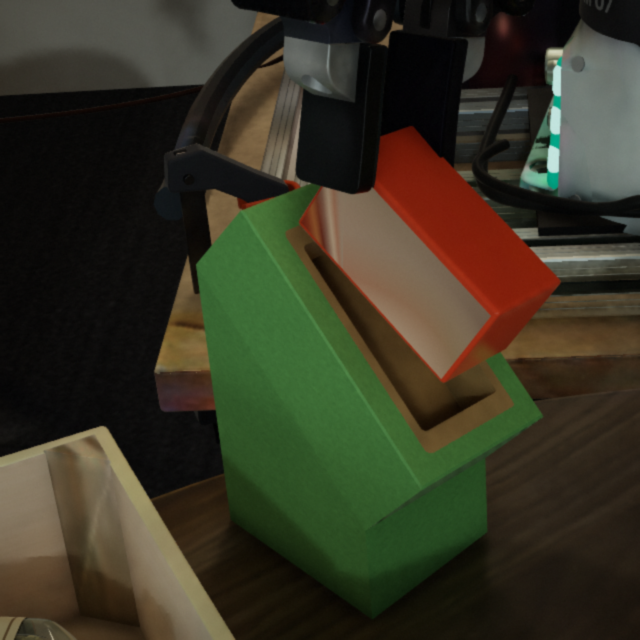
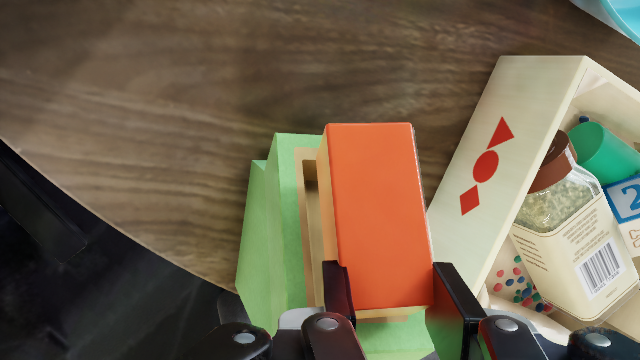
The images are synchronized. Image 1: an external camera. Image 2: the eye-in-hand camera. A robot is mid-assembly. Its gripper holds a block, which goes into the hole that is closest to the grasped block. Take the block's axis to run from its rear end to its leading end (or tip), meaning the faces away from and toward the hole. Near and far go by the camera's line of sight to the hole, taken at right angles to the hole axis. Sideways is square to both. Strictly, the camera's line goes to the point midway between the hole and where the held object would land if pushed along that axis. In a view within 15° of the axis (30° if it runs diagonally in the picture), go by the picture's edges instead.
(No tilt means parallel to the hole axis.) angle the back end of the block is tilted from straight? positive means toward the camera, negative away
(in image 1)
-8°
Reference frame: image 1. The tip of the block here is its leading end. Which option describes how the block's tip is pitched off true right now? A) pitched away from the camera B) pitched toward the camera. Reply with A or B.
B
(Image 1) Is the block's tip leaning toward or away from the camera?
It's leaning toward the camera.
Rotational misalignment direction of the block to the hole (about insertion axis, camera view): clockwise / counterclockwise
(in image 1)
counterclockwise
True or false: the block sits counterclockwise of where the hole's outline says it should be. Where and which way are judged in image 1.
True.
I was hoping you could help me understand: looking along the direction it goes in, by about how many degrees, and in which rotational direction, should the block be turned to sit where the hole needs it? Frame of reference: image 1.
2° clockwise
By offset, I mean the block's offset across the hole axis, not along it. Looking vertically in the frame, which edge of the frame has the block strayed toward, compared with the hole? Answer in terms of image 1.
The top edge
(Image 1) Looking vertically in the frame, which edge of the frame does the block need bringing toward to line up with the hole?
The bottom edge
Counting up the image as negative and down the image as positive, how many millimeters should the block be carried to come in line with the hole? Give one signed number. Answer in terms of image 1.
+6 mm
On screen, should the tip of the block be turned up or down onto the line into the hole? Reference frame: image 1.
up
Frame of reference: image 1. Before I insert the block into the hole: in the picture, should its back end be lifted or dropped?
Dropped
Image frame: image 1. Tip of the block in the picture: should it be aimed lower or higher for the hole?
higher
